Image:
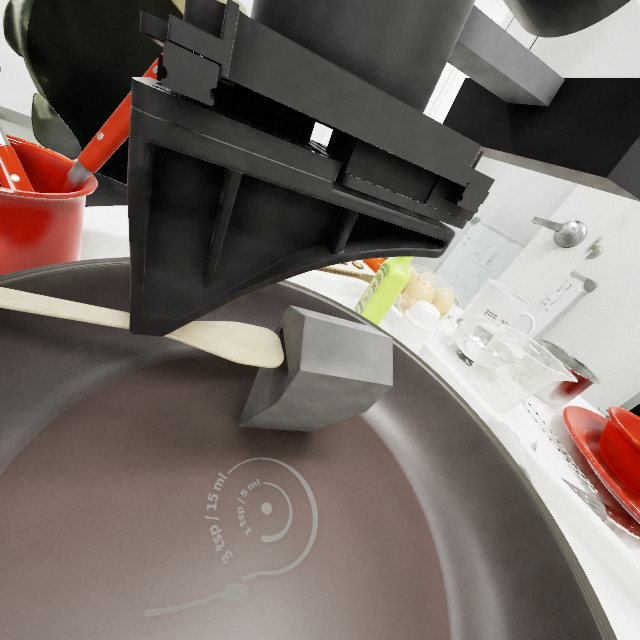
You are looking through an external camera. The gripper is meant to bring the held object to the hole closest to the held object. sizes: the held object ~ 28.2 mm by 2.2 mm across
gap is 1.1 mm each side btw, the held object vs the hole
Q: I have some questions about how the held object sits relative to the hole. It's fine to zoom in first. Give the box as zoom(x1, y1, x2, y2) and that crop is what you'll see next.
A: zoom(20, 180, 320, 480)
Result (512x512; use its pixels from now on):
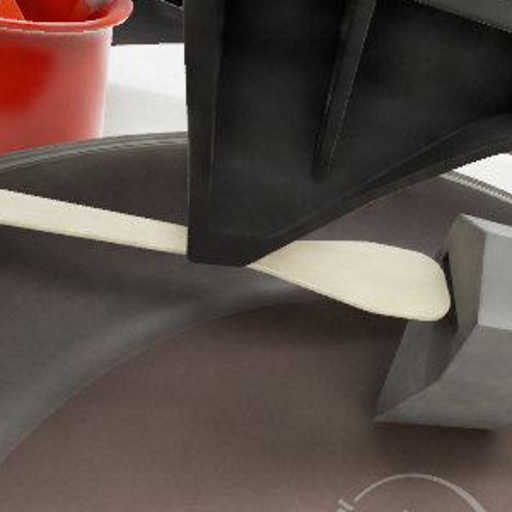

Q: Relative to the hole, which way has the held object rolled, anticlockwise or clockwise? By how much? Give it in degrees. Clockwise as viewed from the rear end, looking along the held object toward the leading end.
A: Anticlockwise, 7.1 deg

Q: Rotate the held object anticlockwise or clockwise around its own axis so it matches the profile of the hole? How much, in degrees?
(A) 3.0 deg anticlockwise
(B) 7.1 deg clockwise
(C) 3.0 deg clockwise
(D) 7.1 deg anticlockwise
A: B

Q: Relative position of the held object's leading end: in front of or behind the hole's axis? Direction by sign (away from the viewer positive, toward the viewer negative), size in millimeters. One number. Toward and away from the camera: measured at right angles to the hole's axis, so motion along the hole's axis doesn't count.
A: +0.6

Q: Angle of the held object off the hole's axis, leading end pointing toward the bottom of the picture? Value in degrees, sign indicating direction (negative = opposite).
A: -0.5
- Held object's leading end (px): (446, 289)
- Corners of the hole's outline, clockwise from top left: (447, 249), (458, 328), (452, 338), (442, 259)
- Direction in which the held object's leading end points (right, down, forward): [0.87, 0.21, 0.44]
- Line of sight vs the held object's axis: 69.4 deg
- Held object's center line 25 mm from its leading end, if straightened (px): (361, 272)
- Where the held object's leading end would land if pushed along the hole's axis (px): (449, 289)
